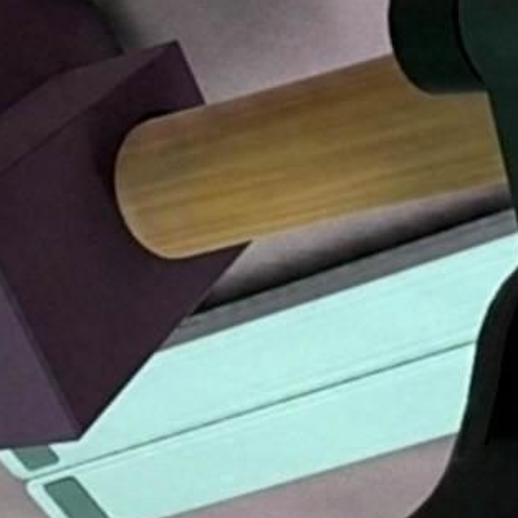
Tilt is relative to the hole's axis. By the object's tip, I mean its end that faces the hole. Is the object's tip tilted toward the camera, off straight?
No.
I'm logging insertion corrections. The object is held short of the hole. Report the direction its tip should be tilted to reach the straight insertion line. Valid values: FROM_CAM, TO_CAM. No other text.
TO_CAM
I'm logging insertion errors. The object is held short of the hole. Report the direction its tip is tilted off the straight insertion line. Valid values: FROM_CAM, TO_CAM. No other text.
FROM_CAM
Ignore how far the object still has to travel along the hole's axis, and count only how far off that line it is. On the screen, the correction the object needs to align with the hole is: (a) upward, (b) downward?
(a) upward
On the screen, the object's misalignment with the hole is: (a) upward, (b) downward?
(b) downward
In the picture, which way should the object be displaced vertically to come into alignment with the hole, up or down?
Up
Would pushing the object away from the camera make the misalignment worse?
No
